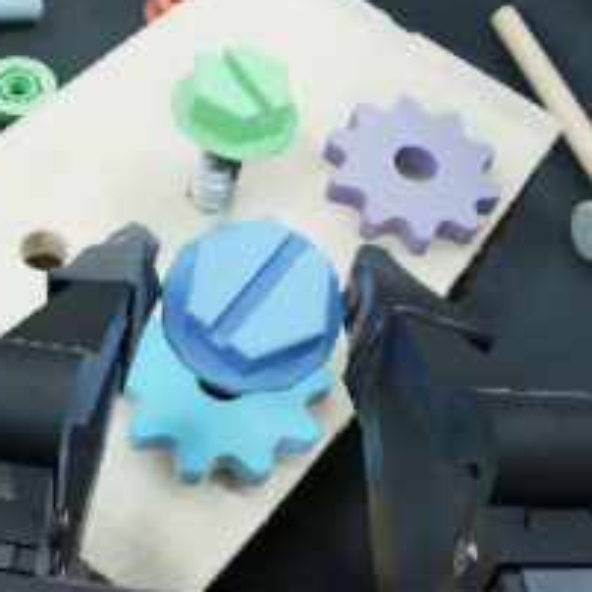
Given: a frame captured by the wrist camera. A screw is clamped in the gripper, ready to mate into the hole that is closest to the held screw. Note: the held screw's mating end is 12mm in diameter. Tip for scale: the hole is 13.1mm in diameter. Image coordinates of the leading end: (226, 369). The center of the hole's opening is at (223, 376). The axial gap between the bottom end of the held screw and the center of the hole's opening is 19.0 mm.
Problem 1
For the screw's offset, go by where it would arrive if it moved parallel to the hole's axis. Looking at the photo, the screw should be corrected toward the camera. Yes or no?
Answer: No
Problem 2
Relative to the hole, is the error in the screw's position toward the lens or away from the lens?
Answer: Toward the lens
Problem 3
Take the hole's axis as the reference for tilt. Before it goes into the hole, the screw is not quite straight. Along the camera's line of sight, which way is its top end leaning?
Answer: Toward the camera
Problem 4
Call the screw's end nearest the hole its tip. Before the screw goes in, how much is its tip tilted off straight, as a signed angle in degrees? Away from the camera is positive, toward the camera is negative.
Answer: +13°
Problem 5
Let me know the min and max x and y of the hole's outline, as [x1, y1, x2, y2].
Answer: [196, 352, 251, 400]
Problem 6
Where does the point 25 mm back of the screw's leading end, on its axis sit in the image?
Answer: (239, 339)
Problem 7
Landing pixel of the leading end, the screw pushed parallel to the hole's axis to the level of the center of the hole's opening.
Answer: (214, 404)
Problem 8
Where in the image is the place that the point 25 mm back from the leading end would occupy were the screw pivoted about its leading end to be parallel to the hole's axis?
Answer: (244, 314)
